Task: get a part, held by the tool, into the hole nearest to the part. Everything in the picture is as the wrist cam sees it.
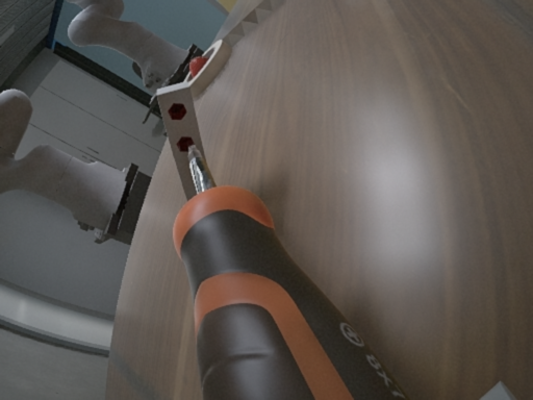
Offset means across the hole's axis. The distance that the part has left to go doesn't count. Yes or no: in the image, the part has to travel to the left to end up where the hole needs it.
Yes

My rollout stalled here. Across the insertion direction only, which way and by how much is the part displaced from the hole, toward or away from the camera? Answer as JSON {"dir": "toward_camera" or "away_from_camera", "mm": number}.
{"dir": "toward_camera", "mm": 3}

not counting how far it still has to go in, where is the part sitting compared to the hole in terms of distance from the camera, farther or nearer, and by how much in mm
nearer, 3 mm

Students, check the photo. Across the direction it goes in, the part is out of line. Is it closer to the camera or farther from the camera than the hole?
Closer
